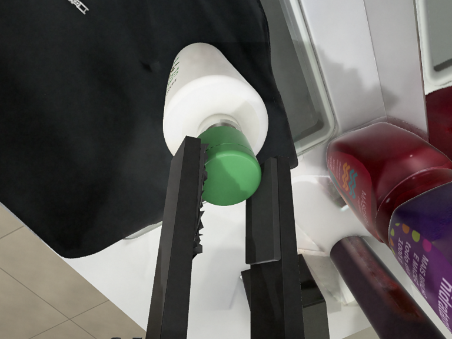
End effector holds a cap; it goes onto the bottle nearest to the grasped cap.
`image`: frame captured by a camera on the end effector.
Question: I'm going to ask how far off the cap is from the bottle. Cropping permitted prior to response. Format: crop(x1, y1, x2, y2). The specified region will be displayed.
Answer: crop(160, 90, 270, 200)
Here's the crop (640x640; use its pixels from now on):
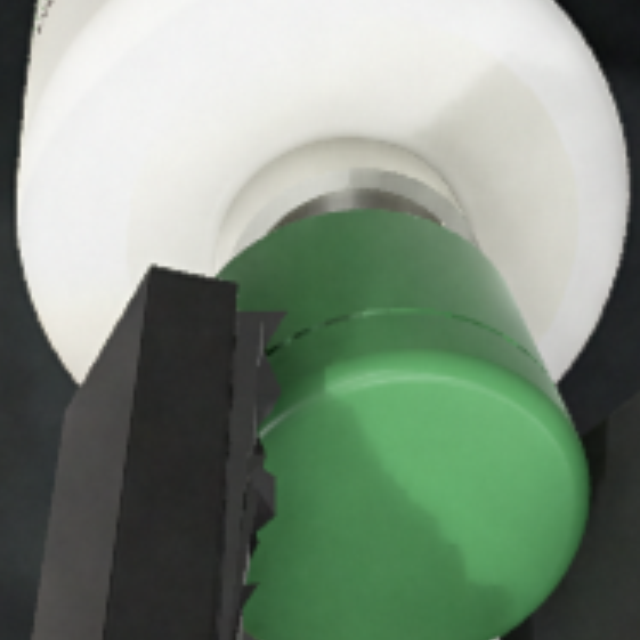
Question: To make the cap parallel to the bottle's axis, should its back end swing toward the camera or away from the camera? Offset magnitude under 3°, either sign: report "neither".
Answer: toward
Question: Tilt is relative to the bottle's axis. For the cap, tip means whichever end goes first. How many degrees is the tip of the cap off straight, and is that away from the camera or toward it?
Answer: 7°, toward the camera
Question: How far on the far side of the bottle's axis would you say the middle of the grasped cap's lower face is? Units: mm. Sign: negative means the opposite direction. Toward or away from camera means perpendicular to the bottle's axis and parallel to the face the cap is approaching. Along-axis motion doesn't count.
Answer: 0
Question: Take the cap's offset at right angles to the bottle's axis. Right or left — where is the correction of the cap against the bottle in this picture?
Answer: Right
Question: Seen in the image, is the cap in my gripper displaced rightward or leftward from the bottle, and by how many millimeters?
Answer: Leftward, 3 mm
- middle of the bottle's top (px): (355, 294)
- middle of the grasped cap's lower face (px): (351, 365)
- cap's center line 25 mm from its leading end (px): (399, 529)
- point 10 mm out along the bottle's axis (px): (370, 336)
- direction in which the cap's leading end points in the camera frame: [-0.17, -0.57, 0.80]
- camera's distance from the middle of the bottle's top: 17.1 cm
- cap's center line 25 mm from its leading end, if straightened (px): (393, 498)
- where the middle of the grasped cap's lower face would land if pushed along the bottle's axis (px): (332, 304)
